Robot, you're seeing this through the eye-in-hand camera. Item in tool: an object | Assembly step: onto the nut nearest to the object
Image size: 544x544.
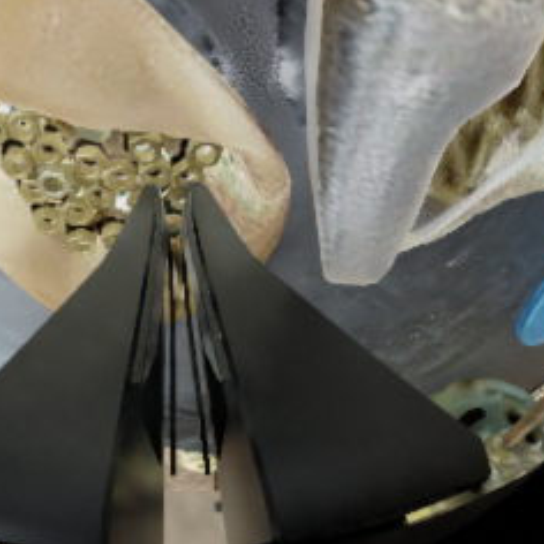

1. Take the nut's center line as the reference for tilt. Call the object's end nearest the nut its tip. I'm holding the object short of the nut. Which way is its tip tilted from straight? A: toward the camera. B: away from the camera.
B
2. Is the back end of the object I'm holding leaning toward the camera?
Yes.
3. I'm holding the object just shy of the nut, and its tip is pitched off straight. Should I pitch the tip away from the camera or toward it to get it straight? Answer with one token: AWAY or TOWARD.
TOWARD
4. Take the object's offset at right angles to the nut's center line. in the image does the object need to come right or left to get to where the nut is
left
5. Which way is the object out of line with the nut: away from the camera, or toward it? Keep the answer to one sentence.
It is out of line toward the camera.
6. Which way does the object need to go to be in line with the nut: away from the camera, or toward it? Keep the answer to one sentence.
It needs to go away from the camera.
